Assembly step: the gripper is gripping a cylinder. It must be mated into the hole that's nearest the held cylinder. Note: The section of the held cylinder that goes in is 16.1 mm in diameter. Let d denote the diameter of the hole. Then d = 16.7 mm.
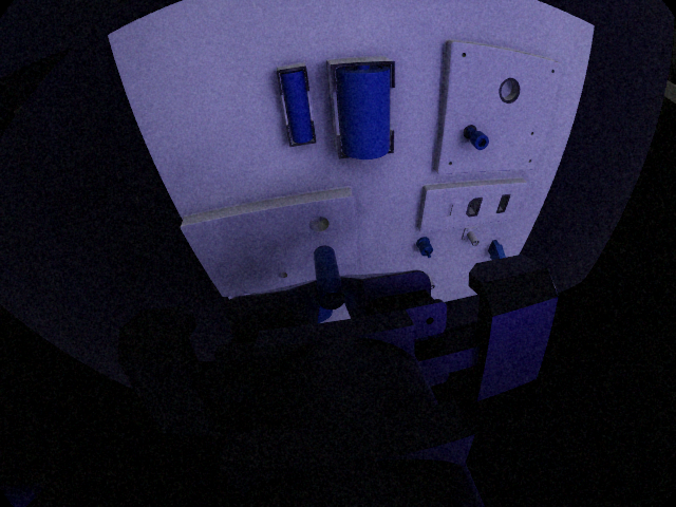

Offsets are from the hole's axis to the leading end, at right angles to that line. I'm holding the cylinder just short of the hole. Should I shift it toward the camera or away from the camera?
I should shift it away from the camera.

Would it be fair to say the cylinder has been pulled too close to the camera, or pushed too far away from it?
pulled

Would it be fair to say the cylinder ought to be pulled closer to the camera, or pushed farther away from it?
pushed

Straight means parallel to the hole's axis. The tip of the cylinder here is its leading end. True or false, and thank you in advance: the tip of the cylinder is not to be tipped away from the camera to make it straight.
True
